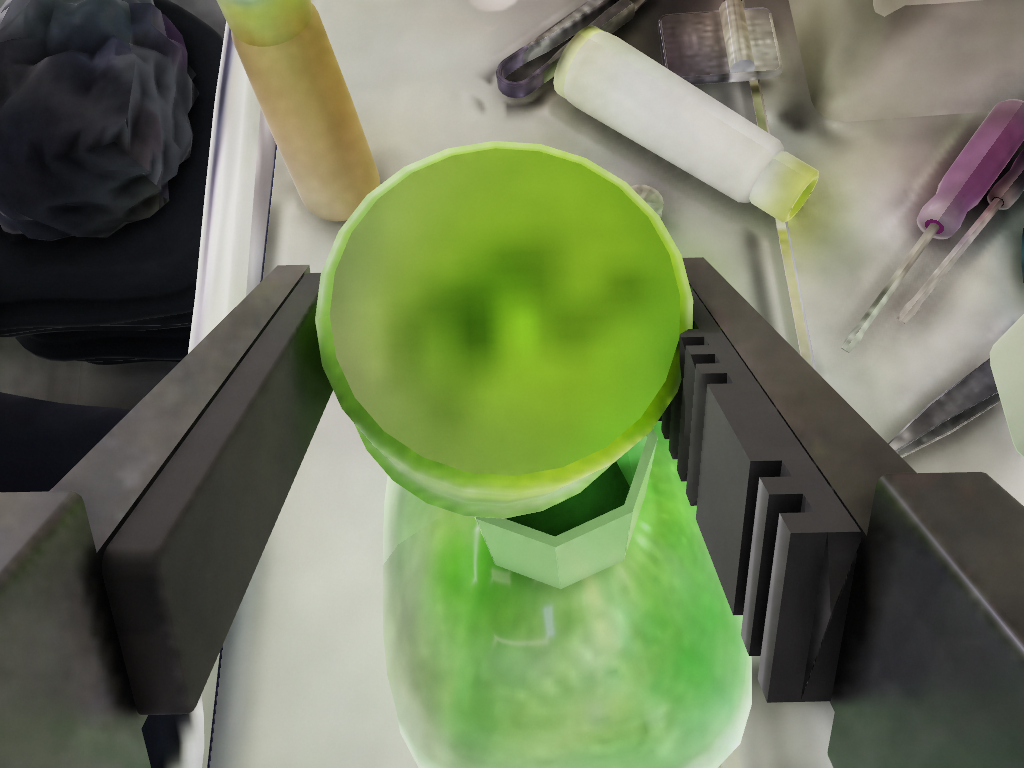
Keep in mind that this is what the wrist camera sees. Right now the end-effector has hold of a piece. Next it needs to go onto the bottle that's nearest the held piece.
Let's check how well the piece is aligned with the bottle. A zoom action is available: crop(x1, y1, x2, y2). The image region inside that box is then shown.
crop(340, 138, 970, 768)
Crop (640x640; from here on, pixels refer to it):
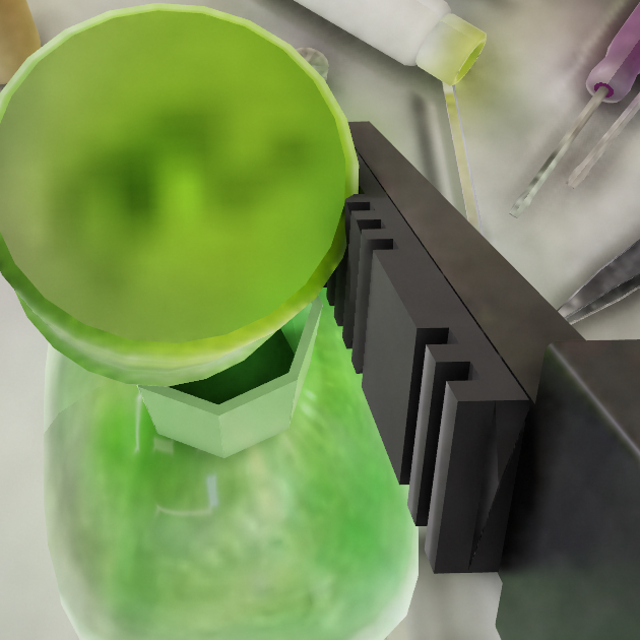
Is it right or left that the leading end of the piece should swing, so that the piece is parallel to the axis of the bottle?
Right
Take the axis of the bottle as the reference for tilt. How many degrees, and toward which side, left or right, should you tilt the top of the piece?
2 degrees, left
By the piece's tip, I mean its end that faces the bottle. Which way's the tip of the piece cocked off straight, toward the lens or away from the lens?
Away
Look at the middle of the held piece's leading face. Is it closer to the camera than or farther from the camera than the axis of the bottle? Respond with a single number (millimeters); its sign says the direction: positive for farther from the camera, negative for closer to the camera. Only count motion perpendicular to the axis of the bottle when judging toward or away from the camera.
+3.1
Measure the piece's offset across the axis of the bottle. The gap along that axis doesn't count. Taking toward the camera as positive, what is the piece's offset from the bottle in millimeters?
-3.1 mm
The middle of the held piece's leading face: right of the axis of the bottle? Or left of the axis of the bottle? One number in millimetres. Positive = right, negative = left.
-6.3
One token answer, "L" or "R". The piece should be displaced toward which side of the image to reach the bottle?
R
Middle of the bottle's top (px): (214, 308)
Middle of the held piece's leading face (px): (156, 236)
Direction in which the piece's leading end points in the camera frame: [0.00, 0.21, 0.98]
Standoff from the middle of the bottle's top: 19.8 mm
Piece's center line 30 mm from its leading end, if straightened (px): (127, 98)
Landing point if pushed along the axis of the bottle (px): (168, 295)
